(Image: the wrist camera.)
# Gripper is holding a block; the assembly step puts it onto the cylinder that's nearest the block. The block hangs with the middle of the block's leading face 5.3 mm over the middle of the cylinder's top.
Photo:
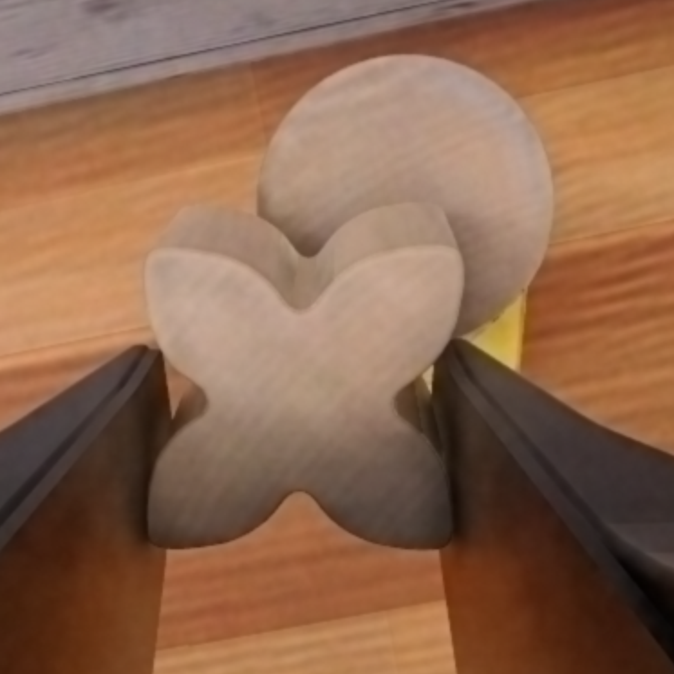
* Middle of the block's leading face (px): [307, 334]
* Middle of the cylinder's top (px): [404, 201]
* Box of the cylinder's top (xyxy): [255, 52, 555, 350]
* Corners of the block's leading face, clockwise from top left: [169, 204], [445, 200], [441, 461], [177, 460]
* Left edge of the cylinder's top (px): [254, 203]
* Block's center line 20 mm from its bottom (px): [301, 388]
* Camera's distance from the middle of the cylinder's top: 14.9 cm
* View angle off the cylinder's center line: 9 degrees
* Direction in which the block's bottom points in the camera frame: [0.09, -0.25, 0.96]
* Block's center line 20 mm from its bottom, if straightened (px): [297, 316]
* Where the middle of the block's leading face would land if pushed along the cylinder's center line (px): [309, 338]
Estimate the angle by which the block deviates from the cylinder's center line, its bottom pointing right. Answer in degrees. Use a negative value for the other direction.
-1
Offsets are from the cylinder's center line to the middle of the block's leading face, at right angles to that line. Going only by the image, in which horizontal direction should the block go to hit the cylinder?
Rightward
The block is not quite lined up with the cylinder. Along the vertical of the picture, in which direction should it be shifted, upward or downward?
Upward
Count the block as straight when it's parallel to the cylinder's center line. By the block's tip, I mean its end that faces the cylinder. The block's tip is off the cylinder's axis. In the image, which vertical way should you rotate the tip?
Down
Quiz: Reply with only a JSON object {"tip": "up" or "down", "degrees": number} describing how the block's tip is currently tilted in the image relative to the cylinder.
{"tip": "up", "degrees": 16}
